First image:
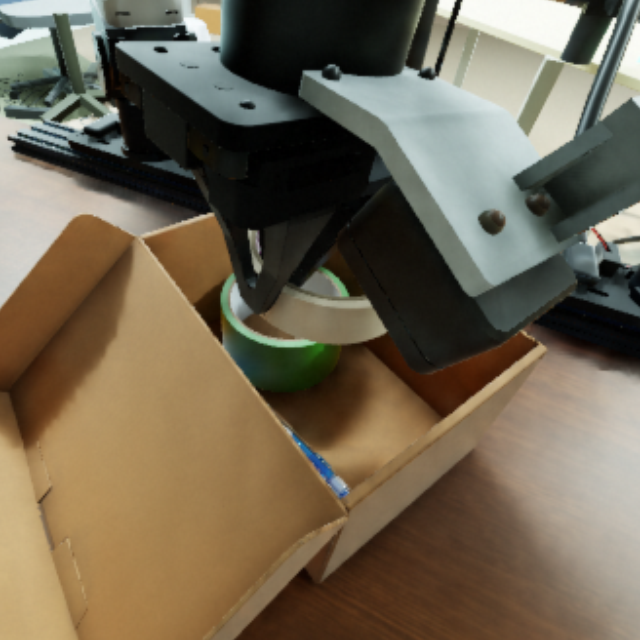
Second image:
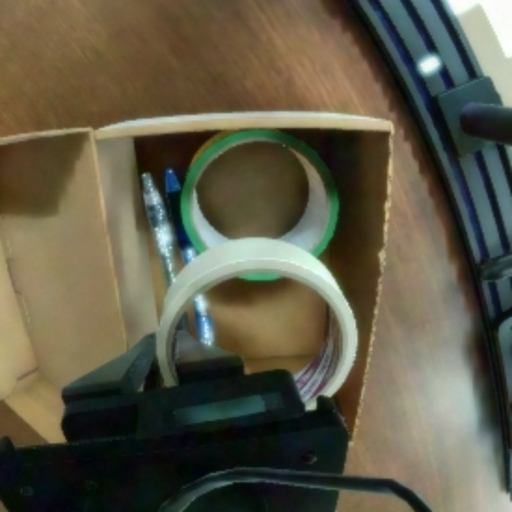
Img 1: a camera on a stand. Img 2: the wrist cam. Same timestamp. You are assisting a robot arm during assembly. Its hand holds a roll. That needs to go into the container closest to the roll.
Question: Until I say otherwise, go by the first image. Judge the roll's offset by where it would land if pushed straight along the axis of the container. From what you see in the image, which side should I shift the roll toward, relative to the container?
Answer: The left
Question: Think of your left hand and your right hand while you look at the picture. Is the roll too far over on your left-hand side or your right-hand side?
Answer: It's too far over on the right-hand side.
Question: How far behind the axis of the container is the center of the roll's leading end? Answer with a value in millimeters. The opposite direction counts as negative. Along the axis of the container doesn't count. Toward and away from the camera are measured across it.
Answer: -1.0
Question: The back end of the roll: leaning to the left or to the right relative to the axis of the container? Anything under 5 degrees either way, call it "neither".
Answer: neither
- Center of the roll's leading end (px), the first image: (325, 278)
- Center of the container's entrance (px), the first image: (320, 288)
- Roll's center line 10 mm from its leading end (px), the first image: (328, 263)
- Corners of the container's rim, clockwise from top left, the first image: (141, 239), (310, 185), (537, 347), (340, 502)
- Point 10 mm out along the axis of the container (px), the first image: (322, 274)
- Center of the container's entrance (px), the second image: (251, 313)
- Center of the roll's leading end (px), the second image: (253, 325)
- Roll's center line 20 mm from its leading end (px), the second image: (257, 347)
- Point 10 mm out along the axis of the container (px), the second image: (252, 322)
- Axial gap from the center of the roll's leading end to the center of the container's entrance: 8.9 mm
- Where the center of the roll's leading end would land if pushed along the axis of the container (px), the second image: (252, 316)
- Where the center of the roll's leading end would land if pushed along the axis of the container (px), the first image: (323, 290)
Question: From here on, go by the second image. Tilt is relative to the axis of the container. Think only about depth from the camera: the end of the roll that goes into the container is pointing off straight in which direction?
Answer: Toward the camera
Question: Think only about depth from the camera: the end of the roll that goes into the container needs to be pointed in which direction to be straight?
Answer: Away from the camera
